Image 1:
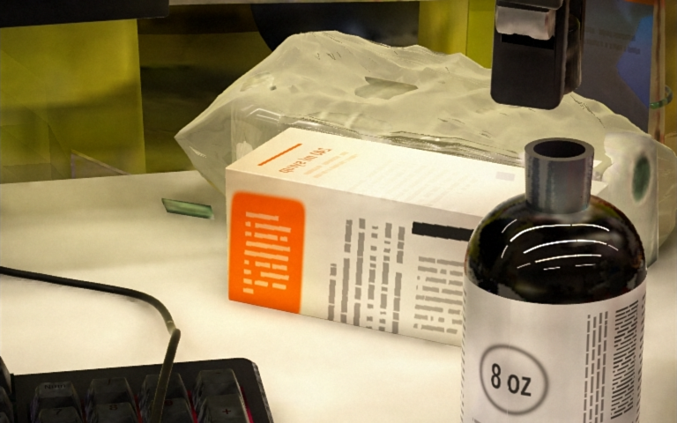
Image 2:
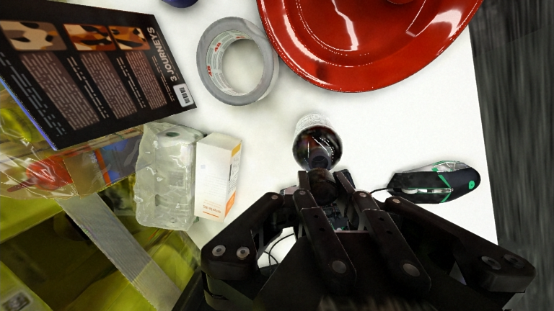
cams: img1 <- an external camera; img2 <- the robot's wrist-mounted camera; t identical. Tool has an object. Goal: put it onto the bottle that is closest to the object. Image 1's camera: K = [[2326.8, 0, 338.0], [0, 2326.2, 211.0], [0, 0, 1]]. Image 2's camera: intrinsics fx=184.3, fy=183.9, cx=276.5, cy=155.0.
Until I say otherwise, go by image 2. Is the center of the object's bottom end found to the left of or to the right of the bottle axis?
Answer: left
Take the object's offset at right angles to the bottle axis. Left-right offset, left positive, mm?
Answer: 3.9 mm
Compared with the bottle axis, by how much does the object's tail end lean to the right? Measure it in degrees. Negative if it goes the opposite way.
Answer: 5
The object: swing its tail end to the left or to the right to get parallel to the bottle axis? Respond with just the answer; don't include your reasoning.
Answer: left
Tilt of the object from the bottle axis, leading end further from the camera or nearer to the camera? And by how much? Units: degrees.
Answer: nearer, 3 deg
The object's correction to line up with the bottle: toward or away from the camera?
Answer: Toward
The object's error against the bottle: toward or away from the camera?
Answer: Away
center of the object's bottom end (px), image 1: (538, 82)
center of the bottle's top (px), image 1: (559, 148)
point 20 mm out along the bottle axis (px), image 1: (561, 88)
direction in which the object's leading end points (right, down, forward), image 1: [0.06, 0.89, 0.44]
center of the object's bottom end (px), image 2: (318, 180)
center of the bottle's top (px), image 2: (319, 163)
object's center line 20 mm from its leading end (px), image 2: (322, 193)
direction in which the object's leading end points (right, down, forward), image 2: [0.03, -0.41, 0.91]
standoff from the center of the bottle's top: 2.06 cm
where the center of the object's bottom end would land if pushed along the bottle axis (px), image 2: (316, 170)
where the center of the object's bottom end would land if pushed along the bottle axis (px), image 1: (536, 144)
